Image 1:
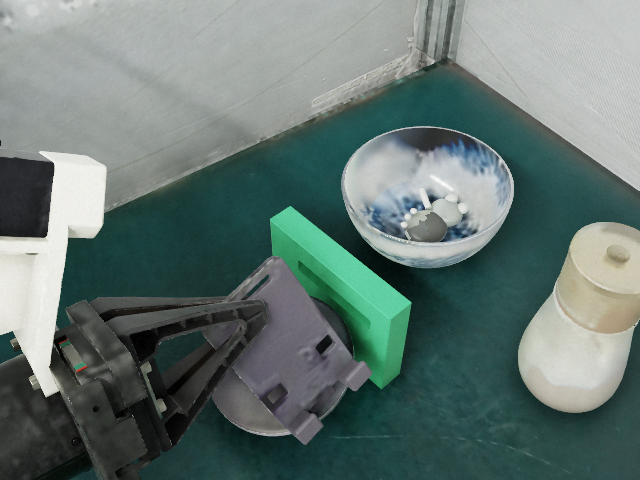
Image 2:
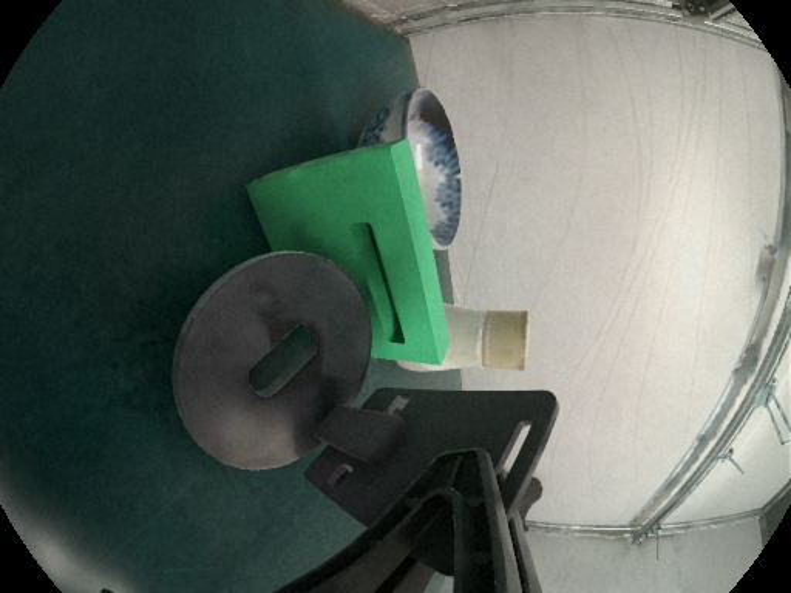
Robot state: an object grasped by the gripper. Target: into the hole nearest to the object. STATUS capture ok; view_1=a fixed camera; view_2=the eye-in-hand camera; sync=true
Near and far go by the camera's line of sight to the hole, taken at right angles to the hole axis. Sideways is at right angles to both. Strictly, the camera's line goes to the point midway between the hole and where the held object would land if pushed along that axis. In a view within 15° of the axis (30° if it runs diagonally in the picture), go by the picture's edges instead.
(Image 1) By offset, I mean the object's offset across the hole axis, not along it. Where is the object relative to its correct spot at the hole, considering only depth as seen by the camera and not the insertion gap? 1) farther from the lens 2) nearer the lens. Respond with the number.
1

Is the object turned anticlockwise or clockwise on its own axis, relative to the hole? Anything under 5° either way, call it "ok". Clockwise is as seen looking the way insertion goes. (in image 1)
ok

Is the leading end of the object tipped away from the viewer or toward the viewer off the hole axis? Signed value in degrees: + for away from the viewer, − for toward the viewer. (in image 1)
-12

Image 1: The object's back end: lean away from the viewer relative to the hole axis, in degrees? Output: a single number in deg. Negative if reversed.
12
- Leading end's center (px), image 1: (332, 308)
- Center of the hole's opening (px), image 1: (332, 294)
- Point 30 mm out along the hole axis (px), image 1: (295, 322)
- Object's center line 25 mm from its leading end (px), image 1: (303, 338)
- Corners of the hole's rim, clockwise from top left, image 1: (297, 259), (370, 321), (369, 331), (298, 269)
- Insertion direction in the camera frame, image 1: [0.73, -0.50, 0.45]
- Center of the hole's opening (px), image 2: (380, 290)
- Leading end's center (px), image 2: (362, 300)
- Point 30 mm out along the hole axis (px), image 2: (346, 338)
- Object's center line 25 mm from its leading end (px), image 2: (322, 337)
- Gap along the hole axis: 3.3 mm
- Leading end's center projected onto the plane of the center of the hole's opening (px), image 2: (365, 295)
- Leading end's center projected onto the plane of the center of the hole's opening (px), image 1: (336, 305)

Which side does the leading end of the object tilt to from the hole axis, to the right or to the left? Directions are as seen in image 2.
Right

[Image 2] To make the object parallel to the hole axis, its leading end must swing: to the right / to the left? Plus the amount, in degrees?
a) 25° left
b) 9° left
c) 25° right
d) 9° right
b
